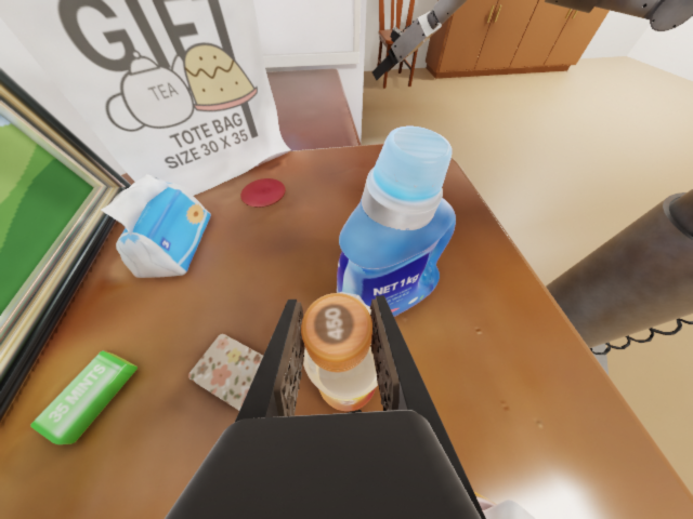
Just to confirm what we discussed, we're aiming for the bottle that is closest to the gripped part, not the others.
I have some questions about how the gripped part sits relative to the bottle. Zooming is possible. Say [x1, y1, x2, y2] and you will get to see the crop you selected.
[230, 240, 450, 460]
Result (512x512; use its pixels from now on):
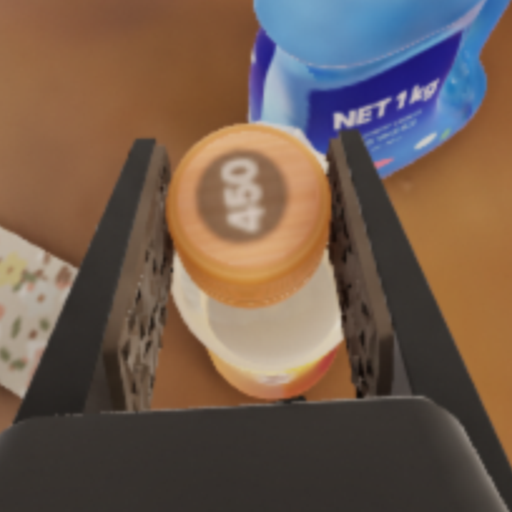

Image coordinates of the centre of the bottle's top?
(267, 171)

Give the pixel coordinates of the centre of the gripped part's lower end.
(252, 227)

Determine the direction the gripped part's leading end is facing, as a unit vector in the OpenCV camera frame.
[0.01, 0.59, 0.80]

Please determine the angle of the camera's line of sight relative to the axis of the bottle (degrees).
22.8

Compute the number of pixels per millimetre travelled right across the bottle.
4.3

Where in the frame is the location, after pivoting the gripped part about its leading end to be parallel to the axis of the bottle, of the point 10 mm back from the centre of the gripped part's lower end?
(250, 211)

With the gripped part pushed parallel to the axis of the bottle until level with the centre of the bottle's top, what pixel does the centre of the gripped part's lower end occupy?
(252, 233)

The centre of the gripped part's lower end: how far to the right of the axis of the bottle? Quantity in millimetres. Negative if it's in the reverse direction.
-4.3

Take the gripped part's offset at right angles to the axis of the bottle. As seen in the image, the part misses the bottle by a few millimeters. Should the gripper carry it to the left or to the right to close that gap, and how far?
To the right, 4.3 mm

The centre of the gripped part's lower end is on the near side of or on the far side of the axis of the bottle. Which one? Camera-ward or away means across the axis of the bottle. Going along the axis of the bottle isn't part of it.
near side

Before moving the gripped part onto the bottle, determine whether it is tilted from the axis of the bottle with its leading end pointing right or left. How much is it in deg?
0.0°
